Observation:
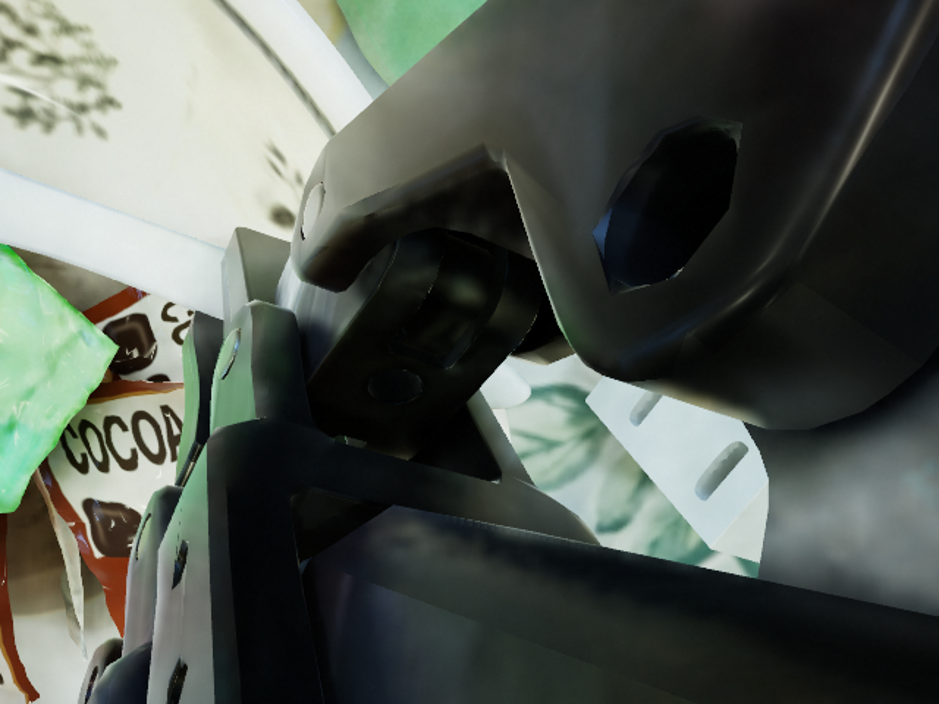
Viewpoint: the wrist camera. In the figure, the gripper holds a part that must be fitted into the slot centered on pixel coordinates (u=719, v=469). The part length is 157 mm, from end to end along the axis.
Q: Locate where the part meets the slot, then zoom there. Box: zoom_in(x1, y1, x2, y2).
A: zoom_in(440, 260, 790, 610)
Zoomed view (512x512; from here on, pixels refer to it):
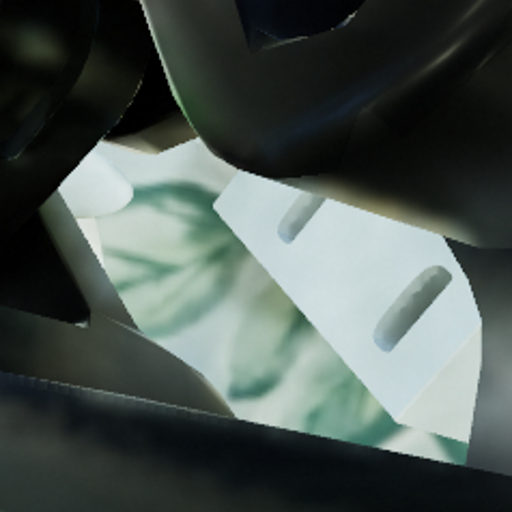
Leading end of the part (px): (130, 198)
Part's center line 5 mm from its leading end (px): (95, 186)
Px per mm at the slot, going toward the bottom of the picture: 7.0
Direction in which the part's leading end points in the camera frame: [0.88, 0.32, 0.35]
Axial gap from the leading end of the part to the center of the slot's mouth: 48 mm
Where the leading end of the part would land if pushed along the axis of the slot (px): (358, 288)

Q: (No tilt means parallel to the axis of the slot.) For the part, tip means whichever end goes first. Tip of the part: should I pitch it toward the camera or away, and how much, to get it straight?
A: Away, 15°

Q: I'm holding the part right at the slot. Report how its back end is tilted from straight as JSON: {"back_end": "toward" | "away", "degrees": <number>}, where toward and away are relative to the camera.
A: {"back_end": "away", "degrees": 15}

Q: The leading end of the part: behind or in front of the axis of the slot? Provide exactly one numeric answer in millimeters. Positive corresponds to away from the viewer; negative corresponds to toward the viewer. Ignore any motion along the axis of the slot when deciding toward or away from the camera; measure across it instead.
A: +9
